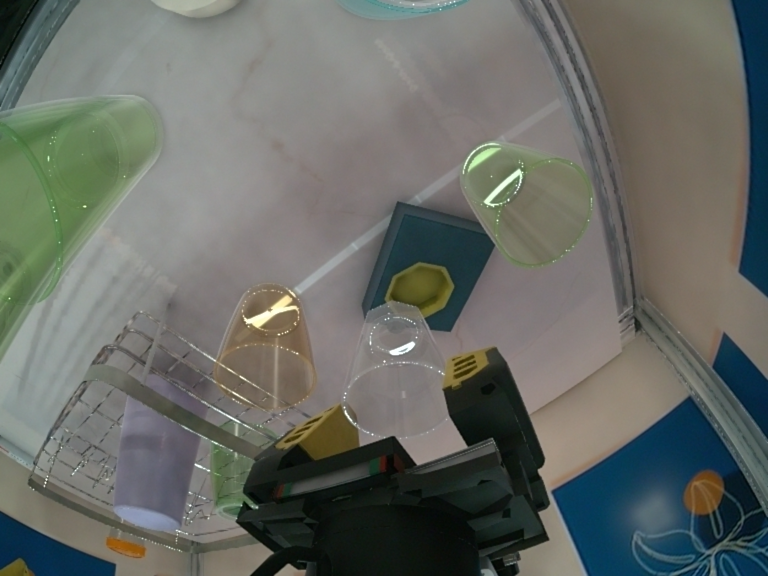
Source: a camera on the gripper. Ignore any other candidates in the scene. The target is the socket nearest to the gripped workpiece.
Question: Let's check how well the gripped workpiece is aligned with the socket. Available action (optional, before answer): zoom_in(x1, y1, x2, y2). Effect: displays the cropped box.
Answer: zoom_in(230, 180, 470, 420)
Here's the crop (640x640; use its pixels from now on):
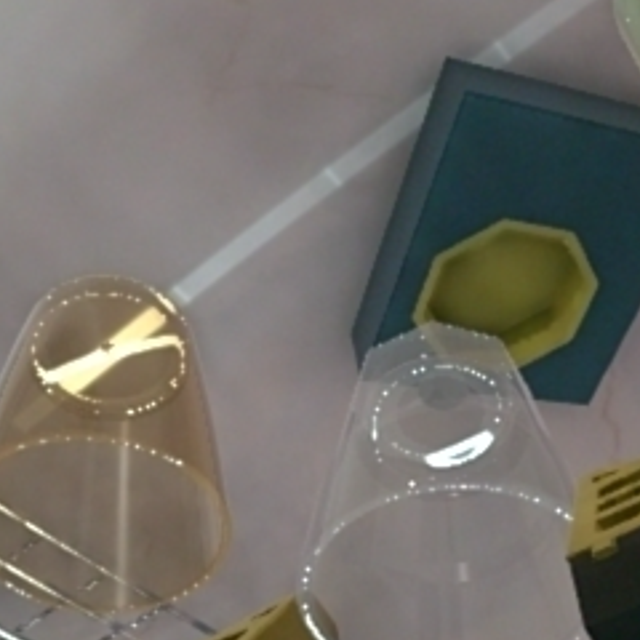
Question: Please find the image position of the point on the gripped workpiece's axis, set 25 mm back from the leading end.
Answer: (443, 456)
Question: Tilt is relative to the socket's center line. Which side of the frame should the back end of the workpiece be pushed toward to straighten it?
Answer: Right
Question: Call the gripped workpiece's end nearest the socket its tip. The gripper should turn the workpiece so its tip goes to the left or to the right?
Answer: So the tip goes to the left.
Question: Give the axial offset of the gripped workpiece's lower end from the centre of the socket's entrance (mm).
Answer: 39.5
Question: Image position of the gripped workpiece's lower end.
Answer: (439, 397)
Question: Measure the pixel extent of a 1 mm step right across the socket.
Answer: 3.3
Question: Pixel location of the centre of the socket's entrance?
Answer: (507, 300)
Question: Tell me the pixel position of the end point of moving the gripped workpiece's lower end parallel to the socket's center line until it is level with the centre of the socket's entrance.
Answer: (411, 308)
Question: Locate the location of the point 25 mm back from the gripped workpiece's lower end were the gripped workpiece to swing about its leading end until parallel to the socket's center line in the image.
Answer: (460, 465)
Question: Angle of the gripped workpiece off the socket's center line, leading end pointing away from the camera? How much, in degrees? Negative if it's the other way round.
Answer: 10.9
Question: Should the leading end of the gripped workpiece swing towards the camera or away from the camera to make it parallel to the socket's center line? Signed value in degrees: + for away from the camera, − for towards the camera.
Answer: -10.9
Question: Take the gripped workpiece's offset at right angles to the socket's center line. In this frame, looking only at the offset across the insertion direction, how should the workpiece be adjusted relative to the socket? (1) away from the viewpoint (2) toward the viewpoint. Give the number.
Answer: 1
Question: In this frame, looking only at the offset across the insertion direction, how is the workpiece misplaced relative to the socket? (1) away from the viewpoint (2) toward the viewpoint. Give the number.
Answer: 2
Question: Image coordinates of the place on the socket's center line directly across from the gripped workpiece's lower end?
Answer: (545, 386)
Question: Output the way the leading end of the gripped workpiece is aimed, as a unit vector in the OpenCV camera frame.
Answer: [-0.02, -0.47, 0.88]
